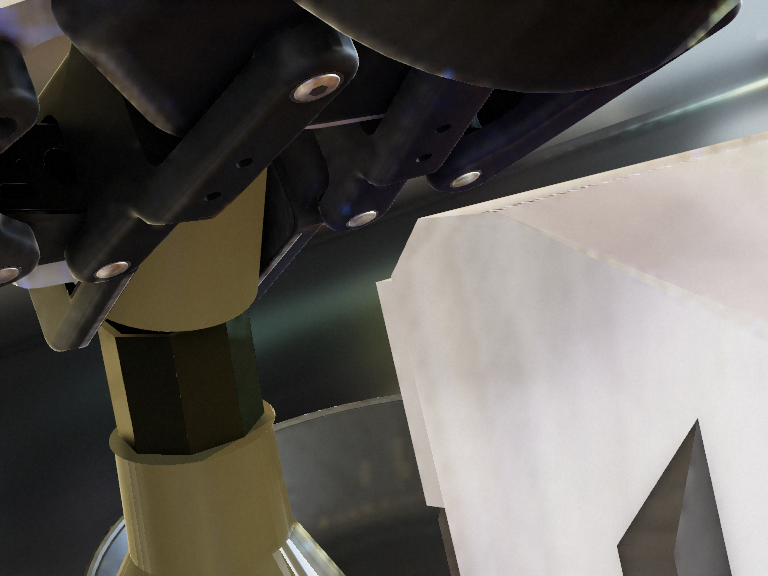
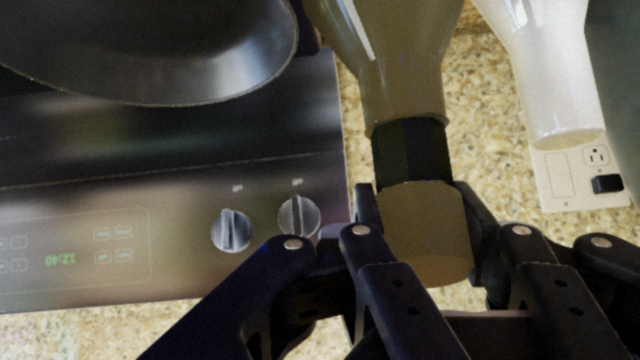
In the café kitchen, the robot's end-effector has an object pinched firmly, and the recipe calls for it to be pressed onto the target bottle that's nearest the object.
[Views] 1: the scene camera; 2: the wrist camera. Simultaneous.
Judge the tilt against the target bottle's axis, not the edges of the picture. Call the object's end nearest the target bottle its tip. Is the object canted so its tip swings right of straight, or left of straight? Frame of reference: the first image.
Left
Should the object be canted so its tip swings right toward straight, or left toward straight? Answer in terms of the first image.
Right
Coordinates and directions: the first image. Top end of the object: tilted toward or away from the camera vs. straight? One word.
toward
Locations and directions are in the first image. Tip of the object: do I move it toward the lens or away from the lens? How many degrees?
Toward the lens, 14°
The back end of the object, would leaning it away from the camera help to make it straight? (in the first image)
Yes
